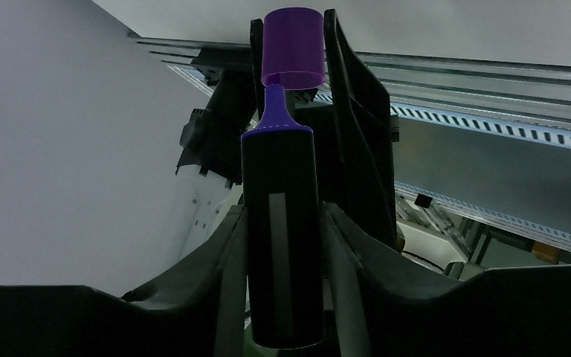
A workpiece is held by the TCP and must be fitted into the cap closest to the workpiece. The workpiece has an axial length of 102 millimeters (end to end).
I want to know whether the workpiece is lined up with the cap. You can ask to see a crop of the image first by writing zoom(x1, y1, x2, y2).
zoom(190, 10, 360, 180)
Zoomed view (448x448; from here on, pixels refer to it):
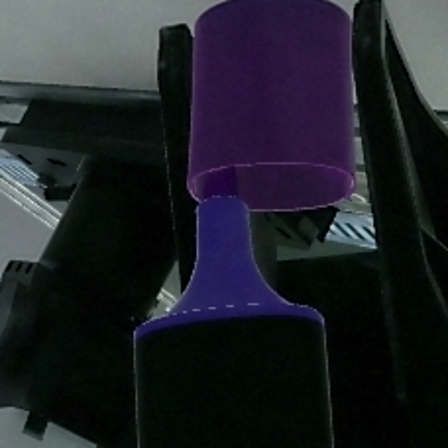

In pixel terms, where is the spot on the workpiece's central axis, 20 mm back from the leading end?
(227, 290)

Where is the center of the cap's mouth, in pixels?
(271, 188)

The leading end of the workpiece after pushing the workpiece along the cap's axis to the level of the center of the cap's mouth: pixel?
(220, 155)

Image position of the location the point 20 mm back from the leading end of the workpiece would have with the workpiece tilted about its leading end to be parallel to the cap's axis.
(217, 291)

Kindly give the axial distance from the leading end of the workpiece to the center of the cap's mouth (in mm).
2

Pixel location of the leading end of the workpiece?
(220, 168)

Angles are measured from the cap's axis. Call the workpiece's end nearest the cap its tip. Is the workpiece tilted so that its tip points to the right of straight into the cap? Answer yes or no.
no

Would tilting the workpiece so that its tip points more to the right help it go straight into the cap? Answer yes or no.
yes

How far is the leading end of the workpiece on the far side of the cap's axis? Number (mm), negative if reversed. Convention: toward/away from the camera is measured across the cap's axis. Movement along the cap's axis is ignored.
-10

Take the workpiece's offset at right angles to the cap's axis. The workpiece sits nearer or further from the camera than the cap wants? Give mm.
Nearer, 10 mm.

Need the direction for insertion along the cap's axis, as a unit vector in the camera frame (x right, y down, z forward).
[0.01, -0.97, 0.26]

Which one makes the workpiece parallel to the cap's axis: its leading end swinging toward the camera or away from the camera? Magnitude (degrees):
1° toward
